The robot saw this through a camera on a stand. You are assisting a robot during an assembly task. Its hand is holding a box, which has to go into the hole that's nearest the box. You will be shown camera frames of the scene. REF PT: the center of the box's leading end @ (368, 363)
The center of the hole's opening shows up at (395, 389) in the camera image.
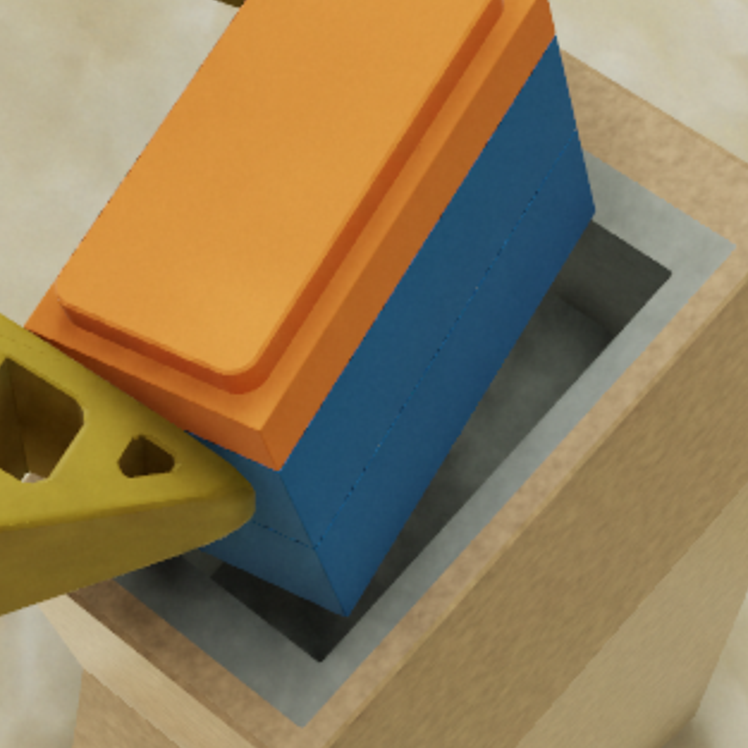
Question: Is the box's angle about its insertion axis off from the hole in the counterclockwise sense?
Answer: Yes.
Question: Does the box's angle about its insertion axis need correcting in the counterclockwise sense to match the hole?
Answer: No.
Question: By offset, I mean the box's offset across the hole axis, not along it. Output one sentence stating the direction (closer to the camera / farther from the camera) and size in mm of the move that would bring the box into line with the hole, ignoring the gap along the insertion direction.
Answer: Move it 2 mm closer to the camera.
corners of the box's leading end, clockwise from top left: (387, 130), (597, 211), (347, 619), (134, 520)
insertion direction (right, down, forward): [0.20, 0.46, 0.87]
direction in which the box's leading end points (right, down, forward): [0.19, 0.46, 0.87]
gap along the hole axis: 0.4 cm
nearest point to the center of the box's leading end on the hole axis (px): (389, 372)
